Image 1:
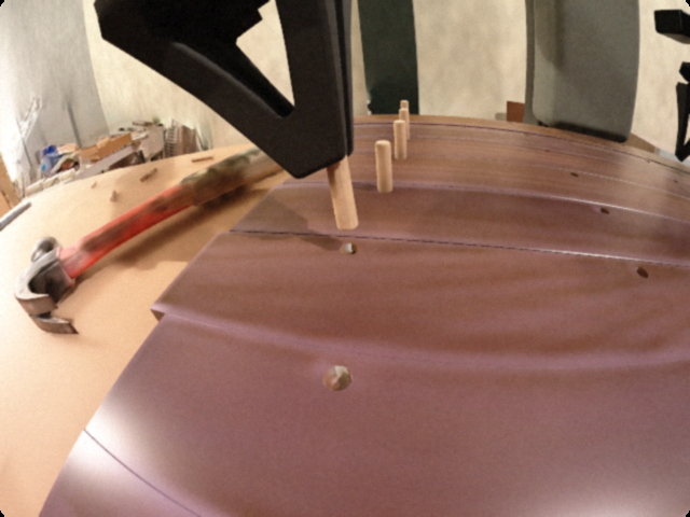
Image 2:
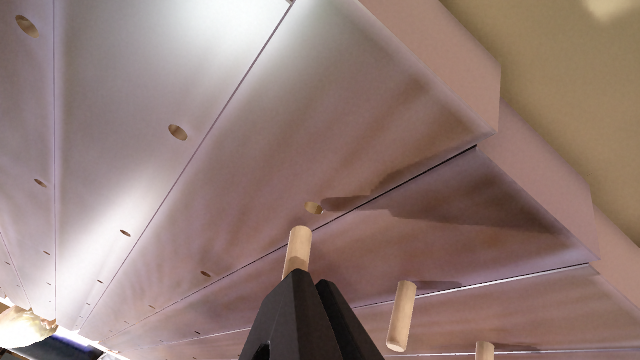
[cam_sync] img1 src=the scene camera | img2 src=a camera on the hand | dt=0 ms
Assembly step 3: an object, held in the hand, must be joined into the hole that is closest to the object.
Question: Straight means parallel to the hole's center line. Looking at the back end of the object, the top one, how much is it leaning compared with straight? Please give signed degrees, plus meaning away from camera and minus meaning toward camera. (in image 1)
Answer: +13°
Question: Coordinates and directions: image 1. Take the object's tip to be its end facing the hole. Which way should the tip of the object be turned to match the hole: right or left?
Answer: Left
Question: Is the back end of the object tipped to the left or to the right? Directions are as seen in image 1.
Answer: left
